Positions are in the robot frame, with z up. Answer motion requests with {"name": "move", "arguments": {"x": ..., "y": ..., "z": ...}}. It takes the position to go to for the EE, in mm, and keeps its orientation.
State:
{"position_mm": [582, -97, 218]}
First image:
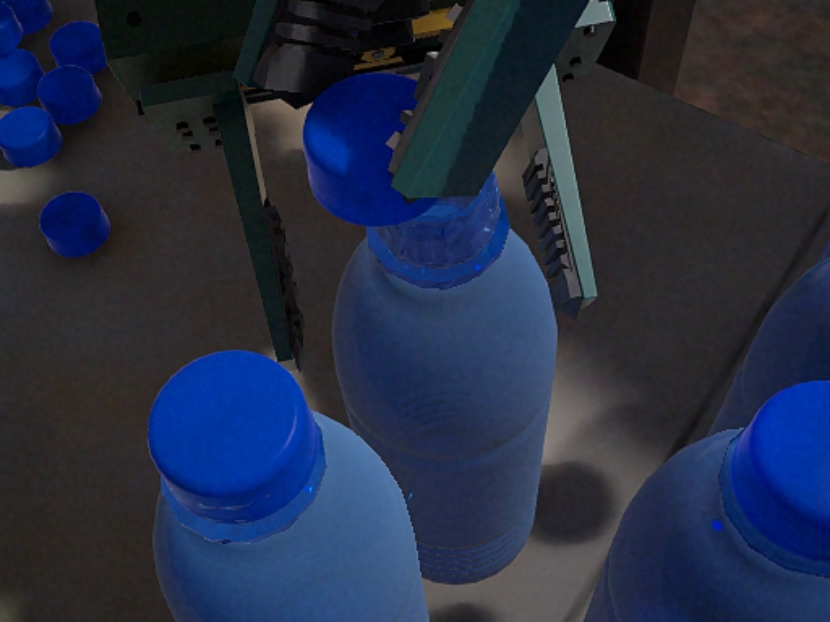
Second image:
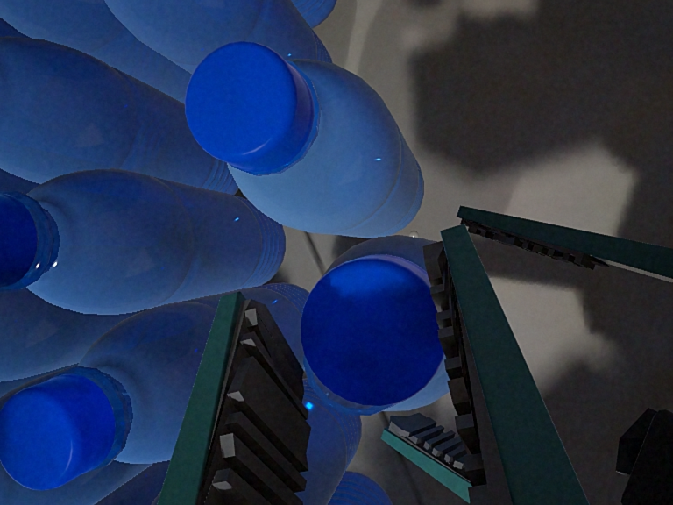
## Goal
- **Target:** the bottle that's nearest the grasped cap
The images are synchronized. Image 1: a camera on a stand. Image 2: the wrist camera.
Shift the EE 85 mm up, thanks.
{"name": "move", "arguments": {"x": 582, "y": -97, "z": 303}}
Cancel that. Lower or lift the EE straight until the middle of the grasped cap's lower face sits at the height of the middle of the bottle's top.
{"name": "move", "arguments": {"x": 582, "y": -97, "z": 216}}
